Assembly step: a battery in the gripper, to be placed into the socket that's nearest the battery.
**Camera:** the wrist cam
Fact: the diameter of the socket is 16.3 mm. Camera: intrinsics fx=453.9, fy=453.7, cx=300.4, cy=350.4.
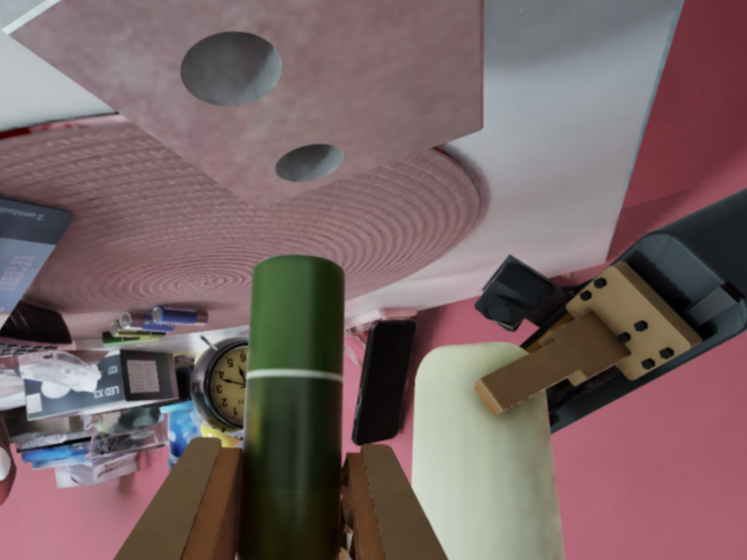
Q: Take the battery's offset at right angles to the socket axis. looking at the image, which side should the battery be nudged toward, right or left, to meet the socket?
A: left

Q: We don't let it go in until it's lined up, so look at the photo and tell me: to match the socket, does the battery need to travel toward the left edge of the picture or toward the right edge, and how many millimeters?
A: Toward the left edge, 5.3 mm

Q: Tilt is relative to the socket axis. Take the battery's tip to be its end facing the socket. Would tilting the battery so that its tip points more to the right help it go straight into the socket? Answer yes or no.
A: no

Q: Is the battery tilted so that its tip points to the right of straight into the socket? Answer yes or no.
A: yes

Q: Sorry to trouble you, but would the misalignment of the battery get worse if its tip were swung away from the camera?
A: Yes

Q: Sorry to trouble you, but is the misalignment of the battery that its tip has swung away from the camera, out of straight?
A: Yes

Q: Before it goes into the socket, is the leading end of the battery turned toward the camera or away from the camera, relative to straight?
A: away
